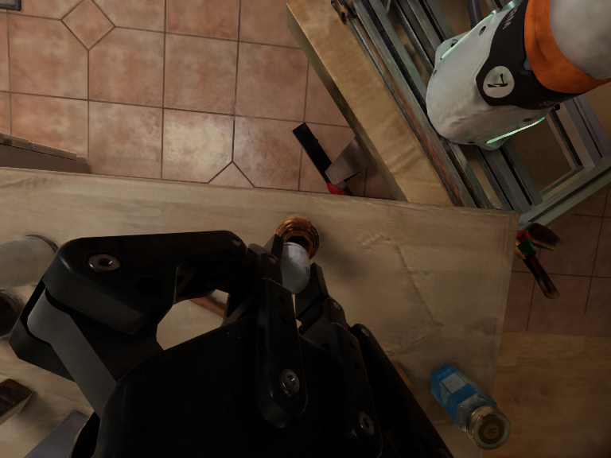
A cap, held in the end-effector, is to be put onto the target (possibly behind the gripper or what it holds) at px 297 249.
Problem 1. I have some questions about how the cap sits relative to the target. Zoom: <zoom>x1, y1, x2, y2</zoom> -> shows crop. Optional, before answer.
<zoom>240, 210, 340, 310</zoom>
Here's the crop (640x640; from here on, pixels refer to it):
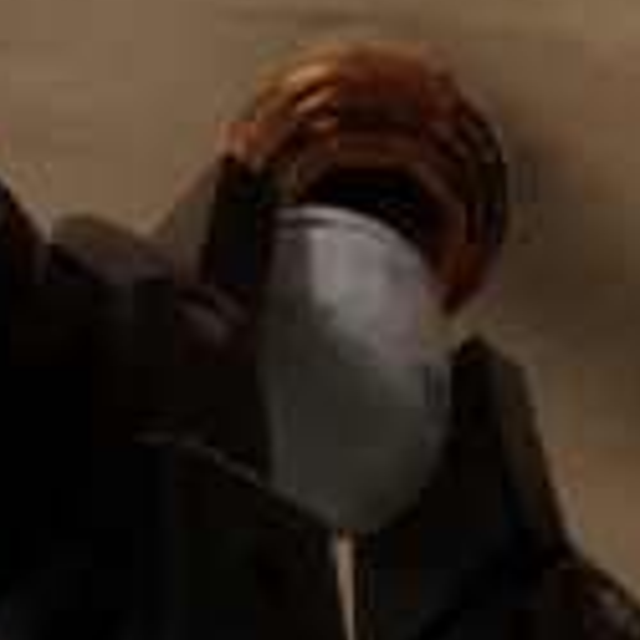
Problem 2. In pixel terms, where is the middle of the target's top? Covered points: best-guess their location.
[366, 251]
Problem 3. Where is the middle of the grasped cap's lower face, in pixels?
[311, 330]
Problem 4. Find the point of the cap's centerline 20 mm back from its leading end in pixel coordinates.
[305, 428]
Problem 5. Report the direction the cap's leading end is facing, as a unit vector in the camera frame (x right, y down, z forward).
[-0.05, -0.33, 0.94]
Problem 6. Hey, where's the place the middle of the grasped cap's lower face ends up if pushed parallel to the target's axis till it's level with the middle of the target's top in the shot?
[312, 311]
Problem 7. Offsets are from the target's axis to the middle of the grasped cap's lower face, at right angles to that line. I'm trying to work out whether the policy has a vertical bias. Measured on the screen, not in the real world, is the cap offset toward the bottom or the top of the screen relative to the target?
Bottom
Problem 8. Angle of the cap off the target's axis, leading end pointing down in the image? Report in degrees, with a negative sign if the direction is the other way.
-14
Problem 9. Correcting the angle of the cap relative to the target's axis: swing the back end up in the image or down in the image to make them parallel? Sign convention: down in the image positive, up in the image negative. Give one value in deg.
-14
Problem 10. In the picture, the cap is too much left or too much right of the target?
Too much left
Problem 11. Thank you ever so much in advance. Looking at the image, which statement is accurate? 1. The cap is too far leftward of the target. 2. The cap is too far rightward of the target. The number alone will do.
1
